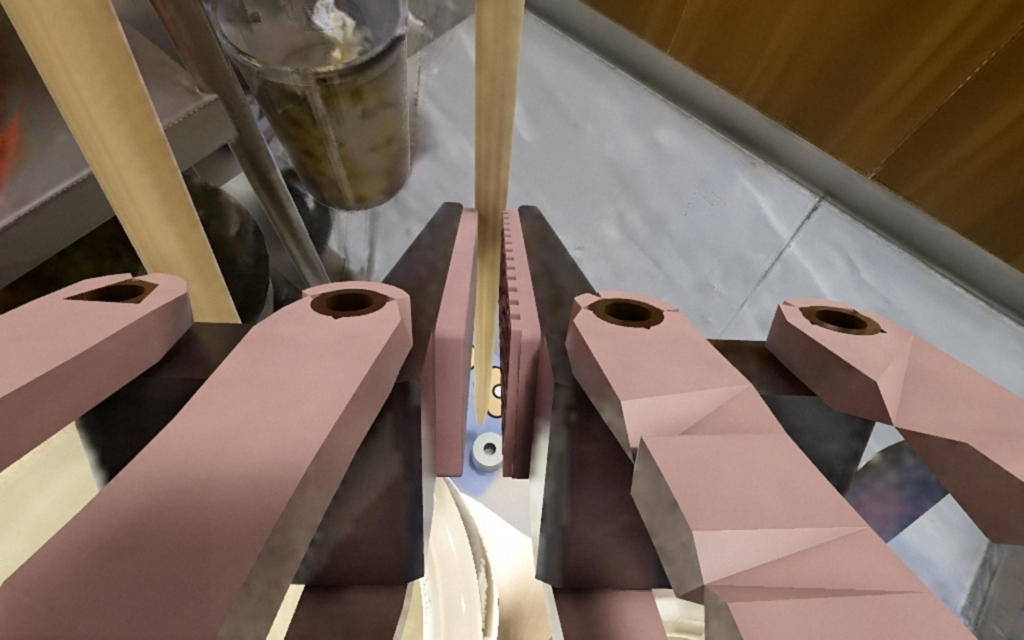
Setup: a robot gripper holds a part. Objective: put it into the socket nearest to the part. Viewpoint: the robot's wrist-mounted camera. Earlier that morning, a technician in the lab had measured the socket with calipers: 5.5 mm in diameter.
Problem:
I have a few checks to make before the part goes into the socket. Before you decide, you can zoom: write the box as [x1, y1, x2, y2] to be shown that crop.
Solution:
[430, 370, 530, 470]
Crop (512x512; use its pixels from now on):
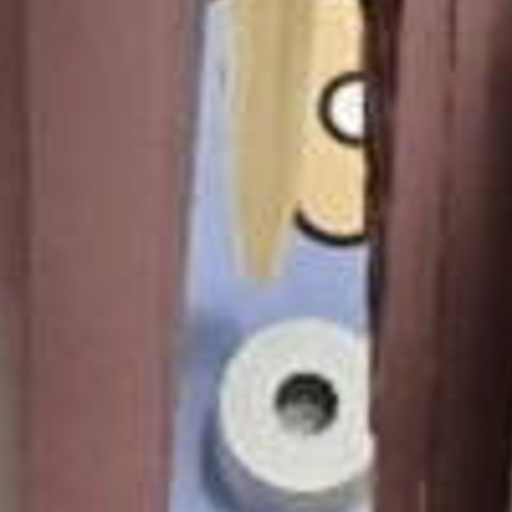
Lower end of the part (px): x=259, y=266
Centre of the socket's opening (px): x=305, y=403
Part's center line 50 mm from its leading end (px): x=269, y=47
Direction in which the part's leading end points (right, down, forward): [-0.07, 0.47, 0.88]
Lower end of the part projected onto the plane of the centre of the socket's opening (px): x=258, y=285
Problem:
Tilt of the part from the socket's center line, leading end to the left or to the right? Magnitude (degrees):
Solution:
0°
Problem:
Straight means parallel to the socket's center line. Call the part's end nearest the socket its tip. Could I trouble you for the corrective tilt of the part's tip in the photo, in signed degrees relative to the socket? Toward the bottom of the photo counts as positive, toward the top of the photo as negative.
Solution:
-2°
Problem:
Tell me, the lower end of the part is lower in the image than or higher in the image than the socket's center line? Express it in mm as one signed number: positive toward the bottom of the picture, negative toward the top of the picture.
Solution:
-10.1
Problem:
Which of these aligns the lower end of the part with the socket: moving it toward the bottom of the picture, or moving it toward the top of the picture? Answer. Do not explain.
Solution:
Down
